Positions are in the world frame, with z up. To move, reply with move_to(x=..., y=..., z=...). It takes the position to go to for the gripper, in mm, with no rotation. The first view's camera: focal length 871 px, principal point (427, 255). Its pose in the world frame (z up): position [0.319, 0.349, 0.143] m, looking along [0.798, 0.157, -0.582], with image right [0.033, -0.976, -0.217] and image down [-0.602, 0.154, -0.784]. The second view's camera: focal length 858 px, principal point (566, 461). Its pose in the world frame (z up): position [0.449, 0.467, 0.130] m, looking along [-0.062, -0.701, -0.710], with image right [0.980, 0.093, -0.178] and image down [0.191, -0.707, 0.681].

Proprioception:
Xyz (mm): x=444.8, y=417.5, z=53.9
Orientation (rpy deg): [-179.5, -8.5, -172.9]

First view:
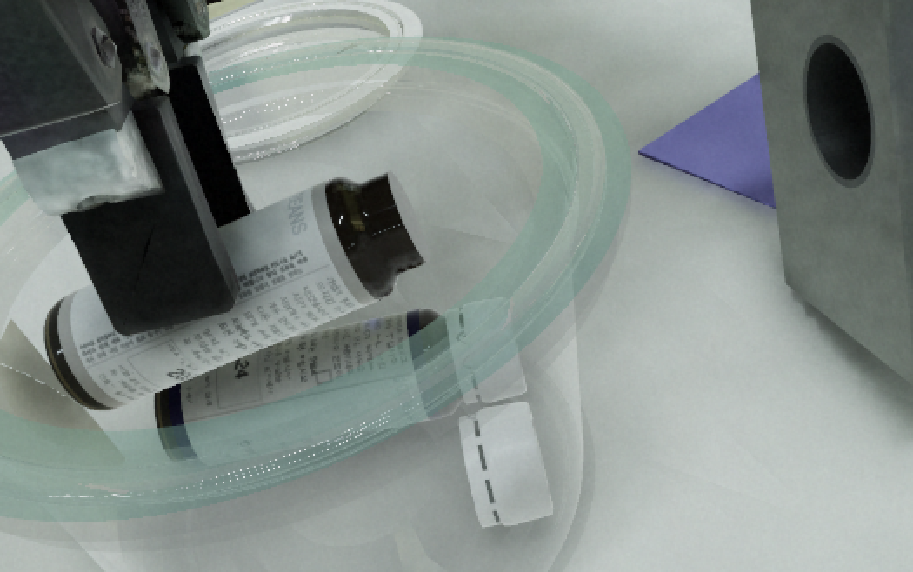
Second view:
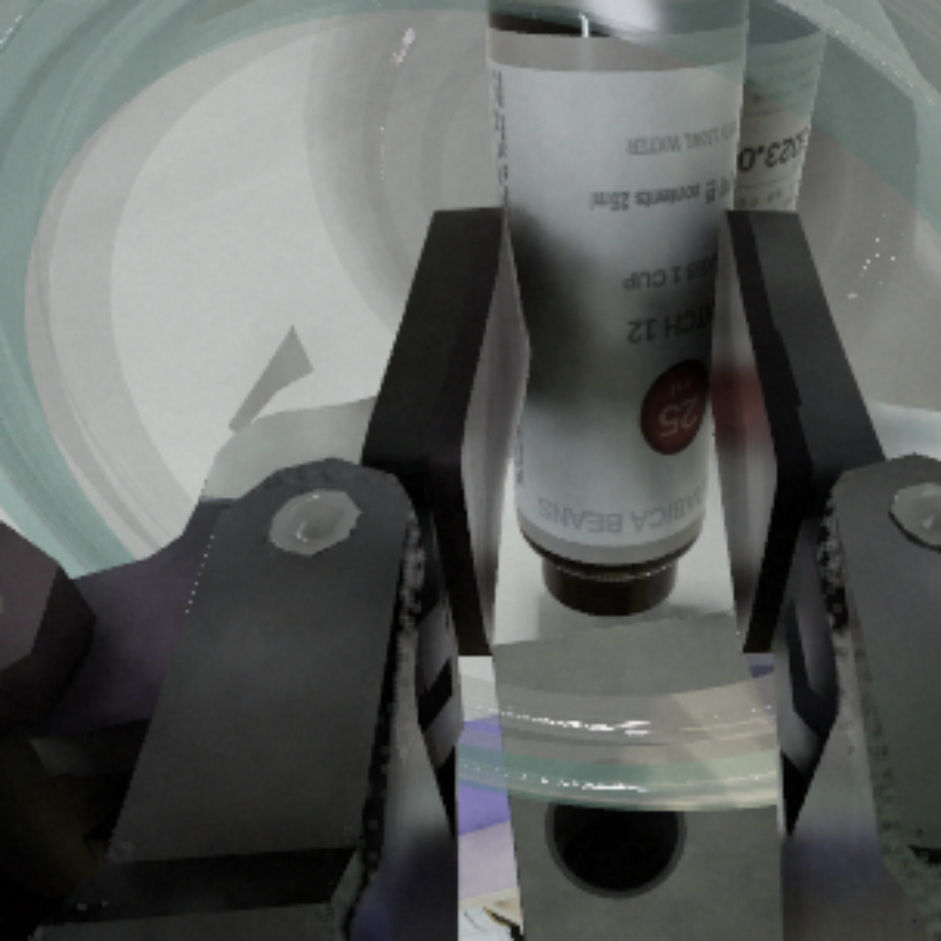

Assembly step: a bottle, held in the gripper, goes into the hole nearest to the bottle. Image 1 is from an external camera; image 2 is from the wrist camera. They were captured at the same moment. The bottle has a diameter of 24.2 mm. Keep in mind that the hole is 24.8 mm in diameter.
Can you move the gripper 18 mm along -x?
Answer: move_to(x=426.8, y=417.5, z=53.9)
